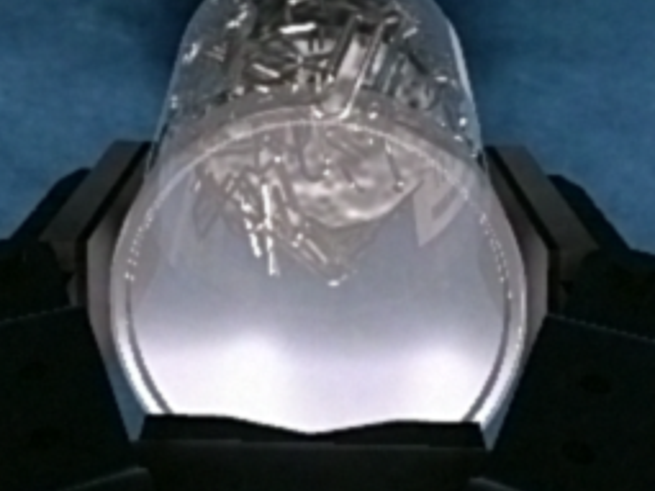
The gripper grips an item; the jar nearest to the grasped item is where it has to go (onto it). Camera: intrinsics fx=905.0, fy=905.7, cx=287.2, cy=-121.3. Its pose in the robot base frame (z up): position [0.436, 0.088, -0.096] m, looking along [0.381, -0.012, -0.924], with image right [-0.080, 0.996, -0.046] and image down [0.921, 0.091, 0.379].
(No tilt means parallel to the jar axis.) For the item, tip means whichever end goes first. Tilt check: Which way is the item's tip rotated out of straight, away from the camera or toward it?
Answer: The tip is rotated 18° away from the camera.
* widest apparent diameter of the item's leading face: 394 px
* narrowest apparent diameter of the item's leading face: 374 px
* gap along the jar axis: 12.0 mm
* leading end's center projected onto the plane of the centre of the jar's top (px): [318, 215]

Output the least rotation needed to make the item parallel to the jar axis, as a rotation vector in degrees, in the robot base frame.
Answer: [-2, 18, 0]

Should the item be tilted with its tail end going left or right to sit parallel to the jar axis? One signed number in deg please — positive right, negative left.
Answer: 0
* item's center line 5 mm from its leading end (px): [316, 292]

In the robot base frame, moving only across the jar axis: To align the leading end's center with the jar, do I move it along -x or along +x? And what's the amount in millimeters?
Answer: -x, 3.1 mm
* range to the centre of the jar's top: 15.0 cm
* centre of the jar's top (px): [316, 199]

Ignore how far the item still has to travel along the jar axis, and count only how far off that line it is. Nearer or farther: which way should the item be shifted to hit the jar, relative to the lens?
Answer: Nearer

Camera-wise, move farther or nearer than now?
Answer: Nearer
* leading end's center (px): [316, 274]
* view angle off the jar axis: 42°
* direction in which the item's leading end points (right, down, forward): [0.05, -0.08, 1.00]

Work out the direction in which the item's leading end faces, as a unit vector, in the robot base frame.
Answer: [0.30, 0.03, -0.95]
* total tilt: 18°
